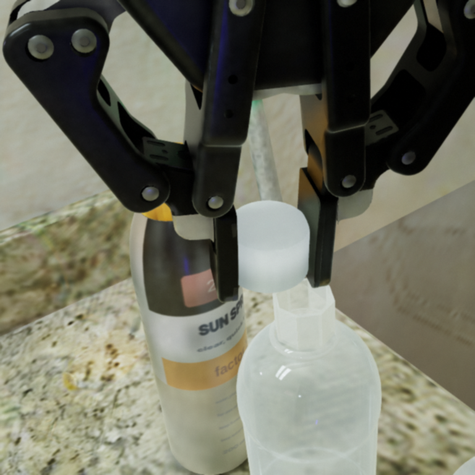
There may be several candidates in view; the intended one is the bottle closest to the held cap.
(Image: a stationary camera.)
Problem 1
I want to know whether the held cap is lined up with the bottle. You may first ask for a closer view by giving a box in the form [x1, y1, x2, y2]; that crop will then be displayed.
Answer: [170, 150, 400, 380]
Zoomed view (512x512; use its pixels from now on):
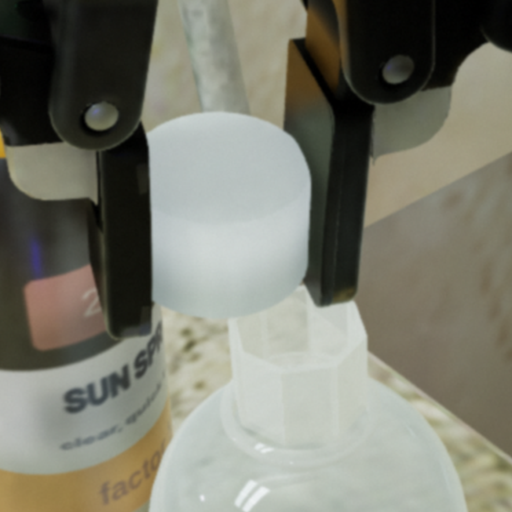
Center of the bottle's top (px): (295,327)
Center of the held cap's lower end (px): (216,256)
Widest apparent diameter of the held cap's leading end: 182 px
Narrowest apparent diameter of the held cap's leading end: 119 px
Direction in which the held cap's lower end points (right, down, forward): [0.02, 0.79, 0.62]
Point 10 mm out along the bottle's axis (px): (293,280)

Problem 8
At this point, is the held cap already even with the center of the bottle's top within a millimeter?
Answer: No
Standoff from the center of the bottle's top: 18.9 mm
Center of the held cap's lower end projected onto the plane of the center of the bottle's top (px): (224,347)
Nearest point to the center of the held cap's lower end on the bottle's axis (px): (290,236)

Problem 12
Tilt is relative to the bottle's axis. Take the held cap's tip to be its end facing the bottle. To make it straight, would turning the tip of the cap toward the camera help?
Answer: Yes

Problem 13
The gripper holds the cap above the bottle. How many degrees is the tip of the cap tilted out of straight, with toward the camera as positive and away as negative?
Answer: -4°

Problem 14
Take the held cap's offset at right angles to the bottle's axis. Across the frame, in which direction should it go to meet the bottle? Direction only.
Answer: right

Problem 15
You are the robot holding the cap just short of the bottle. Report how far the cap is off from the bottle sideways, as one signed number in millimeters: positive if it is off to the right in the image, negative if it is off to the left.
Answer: -12.0 mm

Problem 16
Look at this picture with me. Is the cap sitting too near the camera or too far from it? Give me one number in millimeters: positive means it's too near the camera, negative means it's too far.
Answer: +4.0 mm

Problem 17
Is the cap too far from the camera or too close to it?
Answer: Too close to the camera, by 4.0 mm.

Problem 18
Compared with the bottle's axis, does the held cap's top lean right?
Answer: Yes

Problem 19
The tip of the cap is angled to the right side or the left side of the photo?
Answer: It is angled to the left side.
